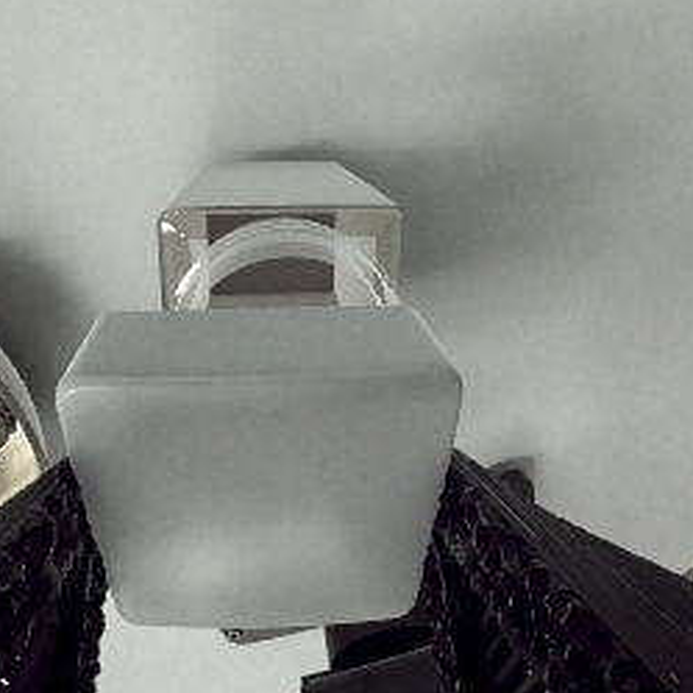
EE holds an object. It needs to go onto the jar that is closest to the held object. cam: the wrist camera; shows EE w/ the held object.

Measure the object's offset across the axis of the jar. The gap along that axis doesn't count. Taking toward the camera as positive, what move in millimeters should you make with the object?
11.6 mm
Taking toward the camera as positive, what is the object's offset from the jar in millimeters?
-11.6 mm
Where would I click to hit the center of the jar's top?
(289,363)
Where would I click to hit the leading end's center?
(260,445)
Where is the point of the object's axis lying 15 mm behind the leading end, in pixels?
(262,496)
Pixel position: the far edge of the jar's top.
(295,462)
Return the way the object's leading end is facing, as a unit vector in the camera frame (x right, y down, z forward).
[-0.05, -0.37, 0.93]
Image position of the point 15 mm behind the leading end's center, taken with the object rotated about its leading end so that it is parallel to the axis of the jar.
(262,494)
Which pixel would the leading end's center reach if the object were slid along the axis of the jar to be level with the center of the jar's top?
(259,412)
